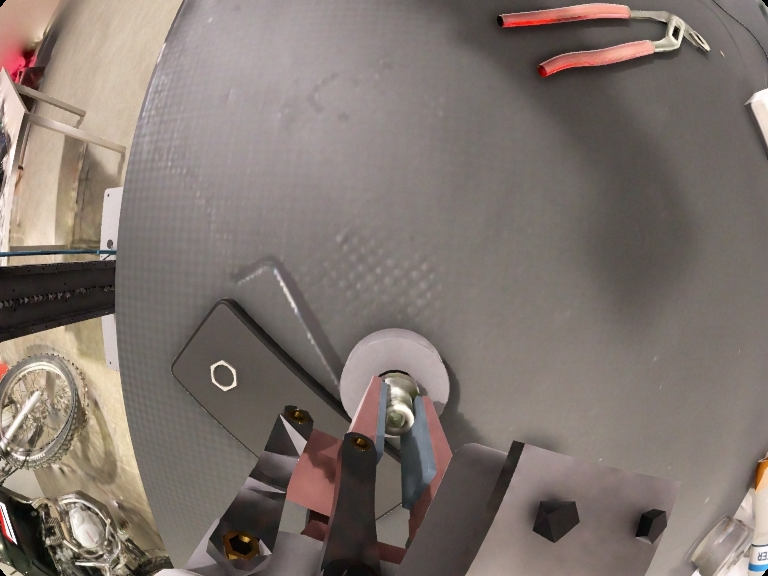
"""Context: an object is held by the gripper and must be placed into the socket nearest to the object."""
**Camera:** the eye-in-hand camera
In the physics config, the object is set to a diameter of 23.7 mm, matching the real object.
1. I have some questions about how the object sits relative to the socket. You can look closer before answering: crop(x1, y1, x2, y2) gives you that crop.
crop(350, 340, 450, 440)
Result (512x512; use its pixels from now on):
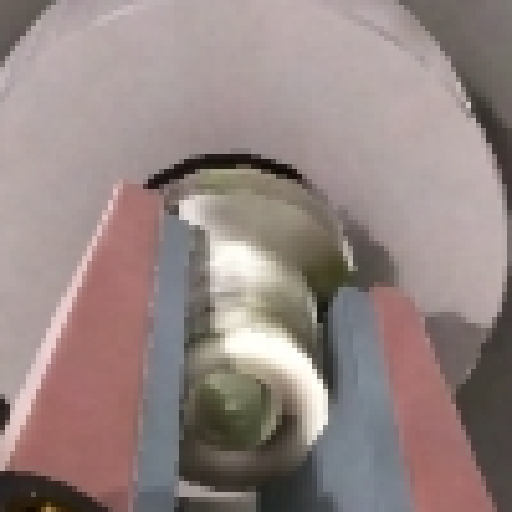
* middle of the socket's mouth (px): [228, 263]
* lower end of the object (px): [232, 278]
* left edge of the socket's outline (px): [107, 265]
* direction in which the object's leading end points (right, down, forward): [0.03, -0.10, 0.99]
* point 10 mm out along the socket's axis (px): [230, 303]
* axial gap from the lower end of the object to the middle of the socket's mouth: 8.9 mm
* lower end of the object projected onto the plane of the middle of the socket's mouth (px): [230, 244]
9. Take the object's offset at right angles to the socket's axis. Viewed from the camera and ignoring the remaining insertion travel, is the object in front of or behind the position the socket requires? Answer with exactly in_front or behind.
in_front
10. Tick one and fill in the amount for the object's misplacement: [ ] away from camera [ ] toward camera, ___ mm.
Toward camera, 2.1 mm
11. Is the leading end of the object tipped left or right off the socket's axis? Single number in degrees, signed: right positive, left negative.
0
